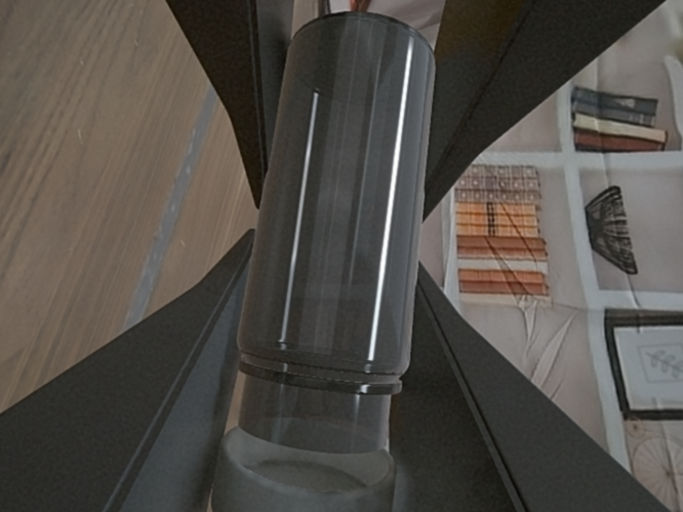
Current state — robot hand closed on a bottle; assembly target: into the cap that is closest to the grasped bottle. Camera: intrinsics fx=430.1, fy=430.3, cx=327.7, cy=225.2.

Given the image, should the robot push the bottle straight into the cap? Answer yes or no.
No. Swing the bottle's tail end 6.6° nearer to the camera, pivoting on its leading end. Then push it straight in.
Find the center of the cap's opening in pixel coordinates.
(309, 448)
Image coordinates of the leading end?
(312, 429)
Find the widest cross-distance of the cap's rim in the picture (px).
159
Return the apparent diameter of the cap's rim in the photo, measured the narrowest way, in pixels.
66
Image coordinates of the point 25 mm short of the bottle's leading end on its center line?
(328, 306)
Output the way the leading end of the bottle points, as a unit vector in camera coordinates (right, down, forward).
[-0.13, 0.97, -0.22]
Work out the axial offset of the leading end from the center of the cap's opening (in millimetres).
4
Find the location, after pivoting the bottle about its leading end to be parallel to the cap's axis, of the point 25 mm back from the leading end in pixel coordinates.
(329, 306)
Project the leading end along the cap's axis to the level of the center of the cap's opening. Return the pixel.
(309, 448)
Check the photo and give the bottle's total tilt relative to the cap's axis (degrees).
6.6
